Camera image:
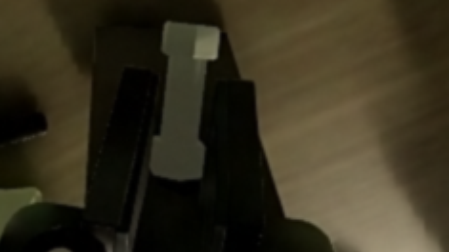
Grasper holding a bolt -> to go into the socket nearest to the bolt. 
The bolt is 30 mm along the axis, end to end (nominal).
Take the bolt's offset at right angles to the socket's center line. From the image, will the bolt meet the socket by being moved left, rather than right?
No
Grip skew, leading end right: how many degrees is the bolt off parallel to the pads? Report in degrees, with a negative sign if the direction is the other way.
0
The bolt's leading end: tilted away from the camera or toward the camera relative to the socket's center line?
toward
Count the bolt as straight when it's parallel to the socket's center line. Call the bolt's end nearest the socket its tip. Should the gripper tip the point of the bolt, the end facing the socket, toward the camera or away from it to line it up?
Away from it
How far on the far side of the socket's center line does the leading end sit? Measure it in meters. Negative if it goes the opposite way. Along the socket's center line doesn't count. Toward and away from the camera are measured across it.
-0.0036
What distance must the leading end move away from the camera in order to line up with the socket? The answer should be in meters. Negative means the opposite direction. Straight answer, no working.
0.0036
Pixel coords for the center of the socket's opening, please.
(182,173)
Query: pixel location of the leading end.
(175,173)
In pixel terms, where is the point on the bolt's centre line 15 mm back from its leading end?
(183,98)
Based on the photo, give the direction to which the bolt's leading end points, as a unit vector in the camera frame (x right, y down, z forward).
[-0.11, 0.99, 0.01]
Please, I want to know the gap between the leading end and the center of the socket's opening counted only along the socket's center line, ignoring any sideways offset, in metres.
0.0033
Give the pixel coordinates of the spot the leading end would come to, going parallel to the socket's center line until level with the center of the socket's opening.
(173,184)
